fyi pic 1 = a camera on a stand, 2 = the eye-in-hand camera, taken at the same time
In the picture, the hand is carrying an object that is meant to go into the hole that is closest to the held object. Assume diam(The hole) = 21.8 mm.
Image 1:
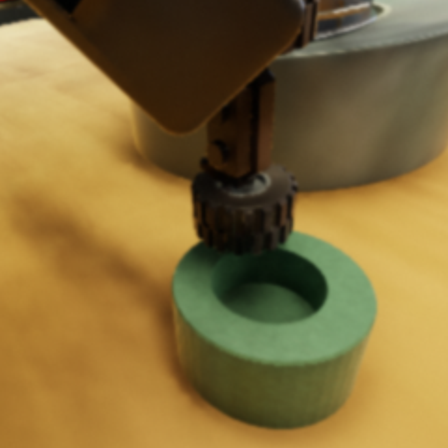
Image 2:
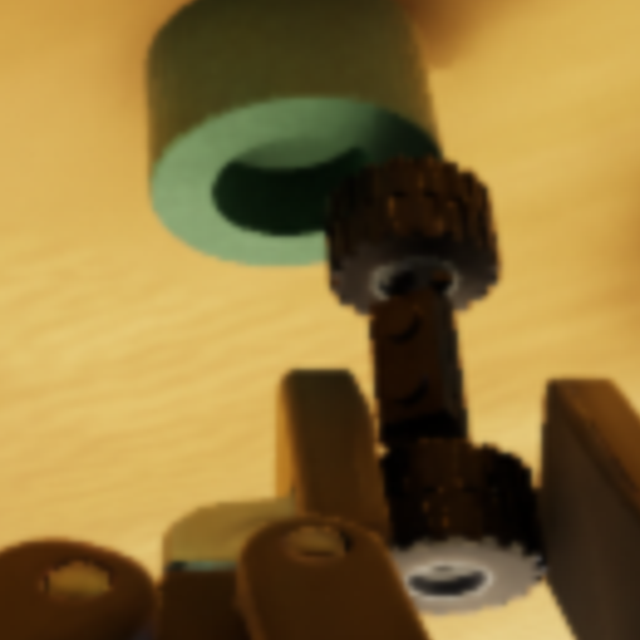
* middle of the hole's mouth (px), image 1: [266, 280]
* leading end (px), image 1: [241, 225]
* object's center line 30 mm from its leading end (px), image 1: [243, 90]
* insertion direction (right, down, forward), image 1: [0.14, 0.82, 0.56]
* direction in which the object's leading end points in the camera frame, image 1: [0.16, 0.79, 0.60]
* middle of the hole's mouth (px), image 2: [297, 188]
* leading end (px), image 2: [406, 203]
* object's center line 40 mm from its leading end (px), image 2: [439, 503]
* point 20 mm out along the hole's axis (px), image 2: [313, 326]
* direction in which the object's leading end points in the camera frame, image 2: [-0.01, -0.77, 0.64]
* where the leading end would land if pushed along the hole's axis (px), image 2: [401, 174]
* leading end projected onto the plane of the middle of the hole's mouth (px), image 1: [241, 241]

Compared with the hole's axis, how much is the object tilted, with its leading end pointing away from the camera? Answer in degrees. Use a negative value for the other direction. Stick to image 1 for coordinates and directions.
+3

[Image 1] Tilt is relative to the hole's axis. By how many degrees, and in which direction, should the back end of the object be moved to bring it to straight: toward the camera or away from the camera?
3°, away from the camera

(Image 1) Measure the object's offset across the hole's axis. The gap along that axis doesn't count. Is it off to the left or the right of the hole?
left

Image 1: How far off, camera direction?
12.1 mm too far from the camera.

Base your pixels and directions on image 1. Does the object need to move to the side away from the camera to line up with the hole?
No

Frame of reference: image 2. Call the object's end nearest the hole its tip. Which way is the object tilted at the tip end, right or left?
Right

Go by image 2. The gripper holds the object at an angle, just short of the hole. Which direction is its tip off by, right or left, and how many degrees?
Right, 3 degrees

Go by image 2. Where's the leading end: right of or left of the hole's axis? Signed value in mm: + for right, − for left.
+13.3

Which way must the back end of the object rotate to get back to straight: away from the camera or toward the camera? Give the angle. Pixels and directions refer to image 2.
Away from the camera, 2°
